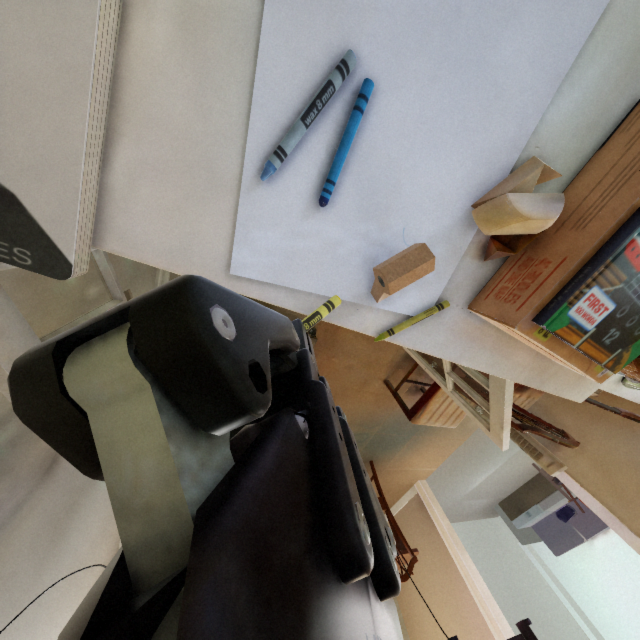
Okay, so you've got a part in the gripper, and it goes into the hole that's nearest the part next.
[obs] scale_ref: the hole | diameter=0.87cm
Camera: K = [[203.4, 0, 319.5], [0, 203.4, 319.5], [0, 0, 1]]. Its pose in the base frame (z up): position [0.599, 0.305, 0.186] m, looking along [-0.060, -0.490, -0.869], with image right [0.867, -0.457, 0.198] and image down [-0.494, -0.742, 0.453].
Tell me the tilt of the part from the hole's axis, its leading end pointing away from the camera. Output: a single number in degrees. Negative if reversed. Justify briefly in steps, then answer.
If it were straight, the part would be seen about 86° from end-on
It's seen about 60° from end-on
Its back end leans 86 - 60 = 26° toward the camera, so its leading end points away from the camera
Answer: 26

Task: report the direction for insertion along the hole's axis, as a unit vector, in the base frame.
[1.00, 0.00, 0.00]

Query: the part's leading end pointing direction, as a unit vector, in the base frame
[0.88, -0.08, -0.46]

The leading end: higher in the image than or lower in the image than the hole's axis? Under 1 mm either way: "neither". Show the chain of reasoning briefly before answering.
Leading end at [337, 299], hole at [381, 281]
Gap along the axis ≈ 36.2 mm
Pushed straight in, it lands at [380, 274]
Its miss has a component of 6.2 px up in the image
Scale that way ≈ 1.33 px/mm
Offset = 6.2 / 1.33 = 4.7 mm
Answer: Higher

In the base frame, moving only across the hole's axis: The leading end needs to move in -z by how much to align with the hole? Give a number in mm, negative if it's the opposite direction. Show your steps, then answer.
Move down in the image ≈ 4.6 mm, along [0.00, -0.89, 0.47]
Move away from the camera ≈ 7.7 mm, along [0.00, -0.47, -0.89]
z: 4.6 × 0.47 + 7.7 × -0.89 = -4.7 mm
Answer: 4.7

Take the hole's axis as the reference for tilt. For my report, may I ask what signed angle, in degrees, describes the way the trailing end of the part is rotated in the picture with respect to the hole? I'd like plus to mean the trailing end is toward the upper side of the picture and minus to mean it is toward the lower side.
-8°

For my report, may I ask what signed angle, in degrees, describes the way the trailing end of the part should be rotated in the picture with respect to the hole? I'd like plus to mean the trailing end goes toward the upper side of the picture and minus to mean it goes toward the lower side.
+8°

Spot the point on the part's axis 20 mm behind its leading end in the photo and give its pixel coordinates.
[318, 314]

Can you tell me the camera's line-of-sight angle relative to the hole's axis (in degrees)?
74

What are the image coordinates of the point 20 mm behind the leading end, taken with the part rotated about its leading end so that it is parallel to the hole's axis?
[314, 312]

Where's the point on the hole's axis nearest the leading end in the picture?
[340, 305]
